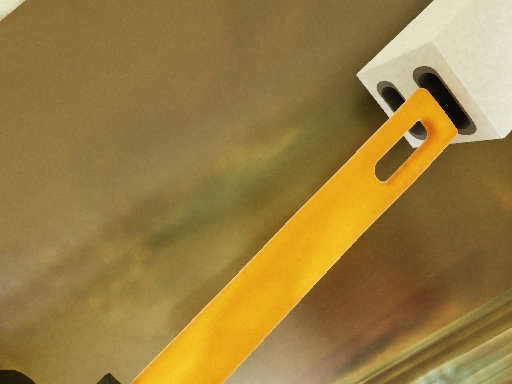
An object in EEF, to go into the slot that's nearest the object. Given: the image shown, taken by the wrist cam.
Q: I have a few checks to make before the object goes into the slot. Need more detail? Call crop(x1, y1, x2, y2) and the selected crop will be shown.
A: crop(222, 10, 512, 300)
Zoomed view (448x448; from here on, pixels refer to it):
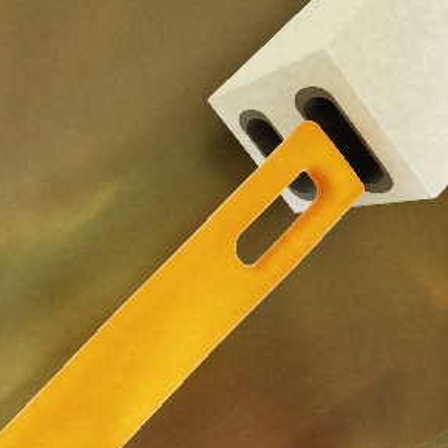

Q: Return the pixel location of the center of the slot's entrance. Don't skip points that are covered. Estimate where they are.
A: [342, 141]

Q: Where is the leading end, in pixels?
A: [336, 153]

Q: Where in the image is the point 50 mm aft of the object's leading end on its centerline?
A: [184, 315]

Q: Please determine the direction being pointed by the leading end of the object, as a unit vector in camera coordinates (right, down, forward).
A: [0.70, -0.69, 0.19]

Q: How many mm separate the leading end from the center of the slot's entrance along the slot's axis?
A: 5.3 mm

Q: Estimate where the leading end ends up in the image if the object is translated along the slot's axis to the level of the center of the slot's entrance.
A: [352, 137]

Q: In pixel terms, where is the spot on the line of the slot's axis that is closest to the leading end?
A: [327, 157]

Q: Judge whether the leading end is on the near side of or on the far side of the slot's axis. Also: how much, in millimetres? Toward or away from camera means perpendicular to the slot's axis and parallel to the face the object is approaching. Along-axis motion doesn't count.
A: near side, 3.3 mm

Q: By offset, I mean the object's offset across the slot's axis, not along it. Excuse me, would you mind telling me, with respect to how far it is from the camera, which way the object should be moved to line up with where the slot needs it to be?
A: Farther from the camera

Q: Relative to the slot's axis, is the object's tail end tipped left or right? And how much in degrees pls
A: right, 0.9°

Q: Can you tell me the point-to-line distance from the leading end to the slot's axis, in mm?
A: 3.4 mm
